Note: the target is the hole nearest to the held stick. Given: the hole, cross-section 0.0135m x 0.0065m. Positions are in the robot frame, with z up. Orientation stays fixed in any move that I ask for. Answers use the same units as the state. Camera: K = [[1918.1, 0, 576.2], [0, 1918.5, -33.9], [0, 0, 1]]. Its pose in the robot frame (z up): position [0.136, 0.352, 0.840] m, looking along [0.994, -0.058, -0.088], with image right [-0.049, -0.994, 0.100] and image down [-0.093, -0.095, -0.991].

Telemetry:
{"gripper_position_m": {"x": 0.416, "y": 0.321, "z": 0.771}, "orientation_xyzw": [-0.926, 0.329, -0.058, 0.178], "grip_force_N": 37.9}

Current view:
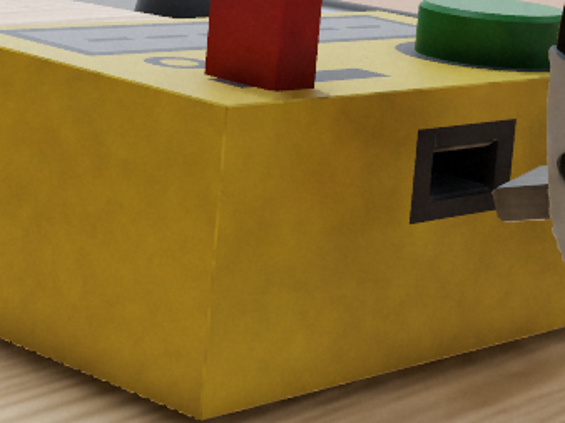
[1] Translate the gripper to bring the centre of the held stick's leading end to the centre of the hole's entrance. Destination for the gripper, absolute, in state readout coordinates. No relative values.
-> {"x": 0.424, "y": 0.329, "z": 0.773}
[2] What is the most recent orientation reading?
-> [-0.926, 0.329, -0.058, 0.178]
